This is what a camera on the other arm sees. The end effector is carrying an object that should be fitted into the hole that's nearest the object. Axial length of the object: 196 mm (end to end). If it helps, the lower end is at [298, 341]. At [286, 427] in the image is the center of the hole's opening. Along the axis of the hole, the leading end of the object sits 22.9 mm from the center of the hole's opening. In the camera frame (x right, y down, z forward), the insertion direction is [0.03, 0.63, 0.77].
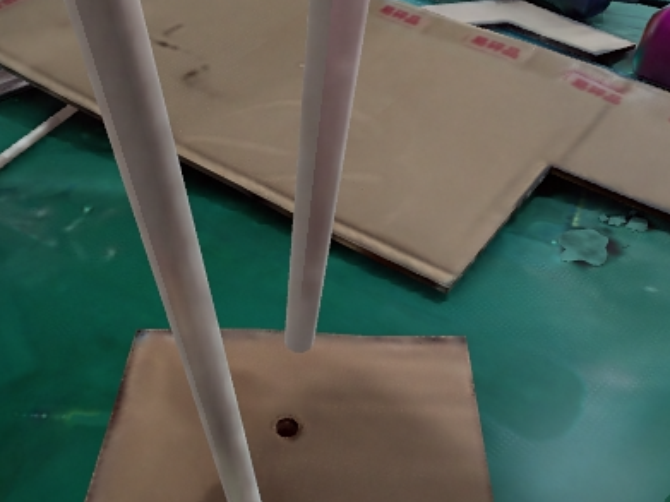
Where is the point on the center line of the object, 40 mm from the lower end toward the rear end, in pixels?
[320, 154]

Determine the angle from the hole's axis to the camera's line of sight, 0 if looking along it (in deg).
35°

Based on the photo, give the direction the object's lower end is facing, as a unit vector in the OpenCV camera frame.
[-0.03, 0.41, 0.91]

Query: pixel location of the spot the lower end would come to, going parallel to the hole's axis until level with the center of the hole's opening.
[299, 424]

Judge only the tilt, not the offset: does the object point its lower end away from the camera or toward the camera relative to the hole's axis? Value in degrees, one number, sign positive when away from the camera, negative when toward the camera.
15

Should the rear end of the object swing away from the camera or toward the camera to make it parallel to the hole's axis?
Away

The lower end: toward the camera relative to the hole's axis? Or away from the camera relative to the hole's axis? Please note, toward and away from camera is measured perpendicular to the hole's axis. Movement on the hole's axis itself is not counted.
Away

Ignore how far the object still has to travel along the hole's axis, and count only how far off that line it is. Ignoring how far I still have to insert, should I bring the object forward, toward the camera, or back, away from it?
I should bring it forward.

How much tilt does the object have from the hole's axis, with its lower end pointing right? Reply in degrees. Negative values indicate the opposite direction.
-3

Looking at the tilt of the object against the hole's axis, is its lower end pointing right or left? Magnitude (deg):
Left, 3°
